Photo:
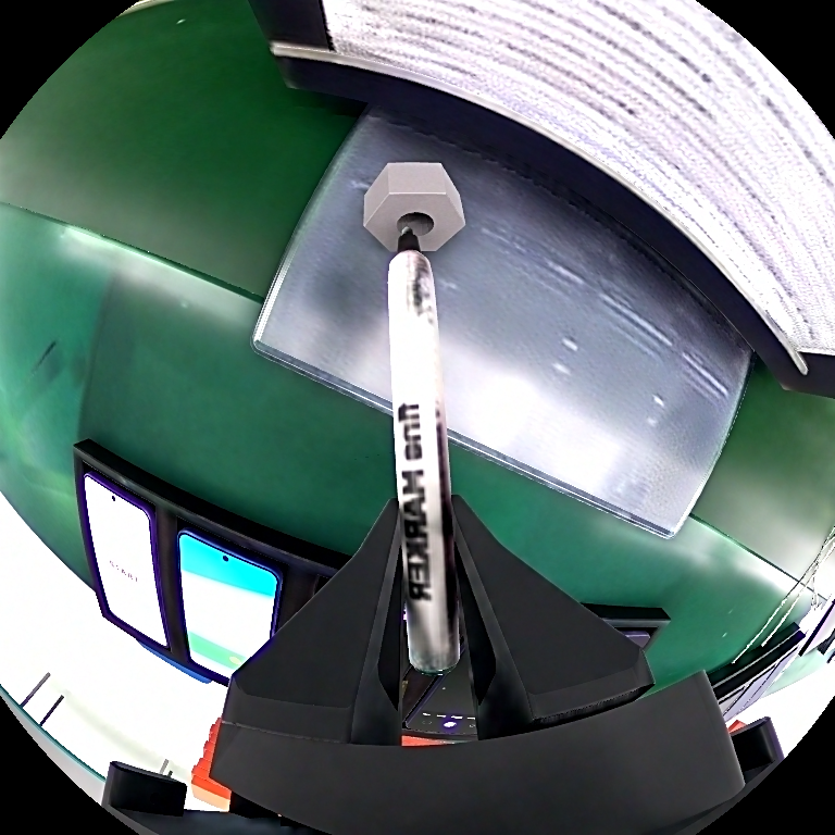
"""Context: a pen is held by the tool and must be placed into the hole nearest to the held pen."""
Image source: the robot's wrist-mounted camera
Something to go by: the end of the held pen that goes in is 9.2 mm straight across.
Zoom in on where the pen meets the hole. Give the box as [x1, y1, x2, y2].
[330, 170, 470, 310]
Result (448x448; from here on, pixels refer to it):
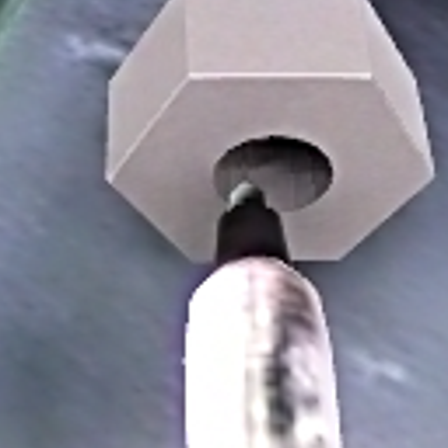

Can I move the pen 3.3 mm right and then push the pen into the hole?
Yes. It's already straight, so go ahead.
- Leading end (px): [247, 186]
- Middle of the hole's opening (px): [272, 176]
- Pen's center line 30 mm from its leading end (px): [260, 383]
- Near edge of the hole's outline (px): [270, 135]
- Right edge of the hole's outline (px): [333, 173]
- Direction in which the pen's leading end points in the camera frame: [-0.06, -0.98, 0.18]
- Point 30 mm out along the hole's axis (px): [288, 365]
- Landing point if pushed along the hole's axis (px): [245, 169]
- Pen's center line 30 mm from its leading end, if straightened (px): [260, 381]
